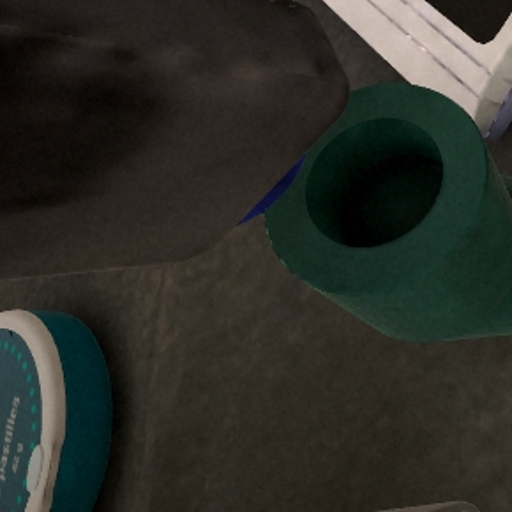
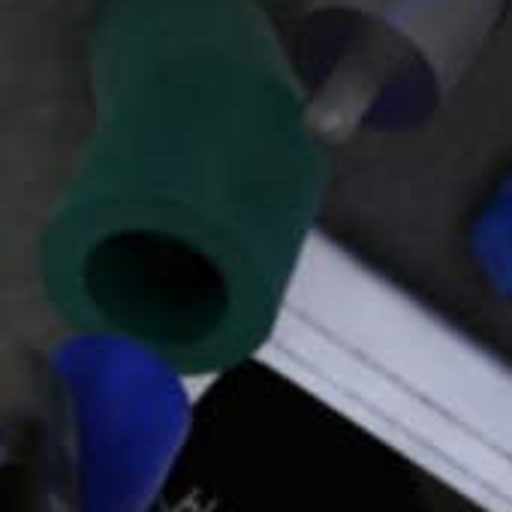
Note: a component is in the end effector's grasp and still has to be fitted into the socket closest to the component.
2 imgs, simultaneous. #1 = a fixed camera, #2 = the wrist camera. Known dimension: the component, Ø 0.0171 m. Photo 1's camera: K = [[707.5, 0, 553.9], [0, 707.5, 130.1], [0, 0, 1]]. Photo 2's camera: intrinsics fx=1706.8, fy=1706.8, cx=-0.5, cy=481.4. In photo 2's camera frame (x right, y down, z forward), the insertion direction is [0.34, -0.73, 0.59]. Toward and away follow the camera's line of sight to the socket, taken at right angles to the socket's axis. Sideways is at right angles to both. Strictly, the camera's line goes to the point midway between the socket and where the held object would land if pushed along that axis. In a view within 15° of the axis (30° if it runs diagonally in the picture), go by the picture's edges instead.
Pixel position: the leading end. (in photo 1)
(222, 144)

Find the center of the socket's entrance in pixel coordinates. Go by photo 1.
(373, 179)

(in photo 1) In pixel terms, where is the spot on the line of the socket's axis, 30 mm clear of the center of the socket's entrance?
(257, 43)

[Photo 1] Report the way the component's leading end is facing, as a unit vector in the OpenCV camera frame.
[0.09, 0.38, 0.92]

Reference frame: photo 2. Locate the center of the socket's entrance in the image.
(154, 288)

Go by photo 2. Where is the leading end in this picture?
(116, 395)

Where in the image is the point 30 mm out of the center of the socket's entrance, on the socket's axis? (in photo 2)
(76, 472)

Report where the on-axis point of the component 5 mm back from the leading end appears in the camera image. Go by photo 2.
(100, 425)

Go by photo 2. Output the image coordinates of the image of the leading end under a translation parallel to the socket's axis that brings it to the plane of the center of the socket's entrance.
(181, 242)

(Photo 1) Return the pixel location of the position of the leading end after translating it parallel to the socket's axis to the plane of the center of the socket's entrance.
(331, 236)

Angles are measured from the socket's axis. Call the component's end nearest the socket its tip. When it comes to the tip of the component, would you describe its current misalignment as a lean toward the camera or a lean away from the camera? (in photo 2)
Away

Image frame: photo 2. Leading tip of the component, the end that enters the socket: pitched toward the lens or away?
Away

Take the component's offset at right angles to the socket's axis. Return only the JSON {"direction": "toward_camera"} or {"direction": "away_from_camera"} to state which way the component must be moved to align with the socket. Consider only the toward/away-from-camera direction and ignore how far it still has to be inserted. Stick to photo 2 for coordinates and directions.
{"direction": "away_from_camera"}

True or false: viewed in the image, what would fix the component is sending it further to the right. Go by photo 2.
False

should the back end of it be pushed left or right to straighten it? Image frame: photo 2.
right
